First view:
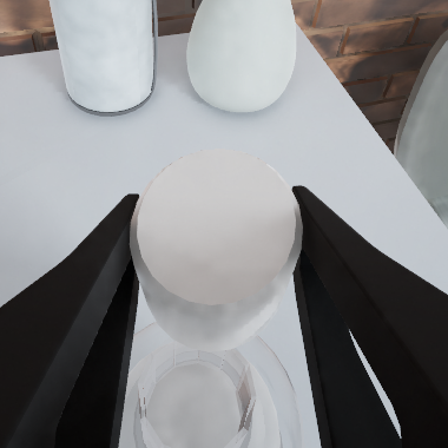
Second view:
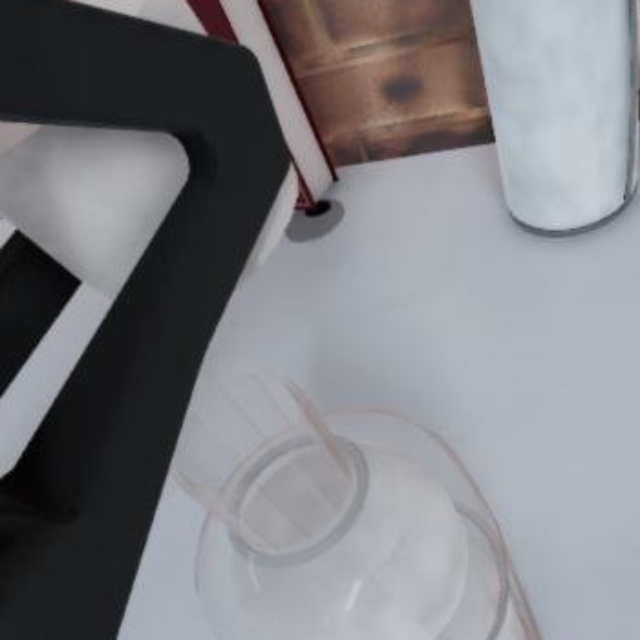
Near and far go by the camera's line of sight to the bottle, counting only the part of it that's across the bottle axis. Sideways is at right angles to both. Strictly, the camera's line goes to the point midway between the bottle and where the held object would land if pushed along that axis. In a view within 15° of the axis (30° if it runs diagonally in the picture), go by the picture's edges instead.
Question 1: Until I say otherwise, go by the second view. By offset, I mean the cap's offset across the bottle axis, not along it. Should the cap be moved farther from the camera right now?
No
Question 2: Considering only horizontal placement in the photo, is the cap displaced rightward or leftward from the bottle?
It's displaced rightward.
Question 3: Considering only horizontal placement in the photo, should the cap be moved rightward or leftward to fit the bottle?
It should be moved leftward.
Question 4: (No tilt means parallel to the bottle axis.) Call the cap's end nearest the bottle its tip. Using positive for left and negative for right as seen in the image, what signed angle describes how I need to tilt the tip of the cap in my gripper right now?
9°
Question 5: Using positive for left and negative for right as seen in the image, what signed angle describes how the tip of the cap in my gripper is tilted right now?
-9°
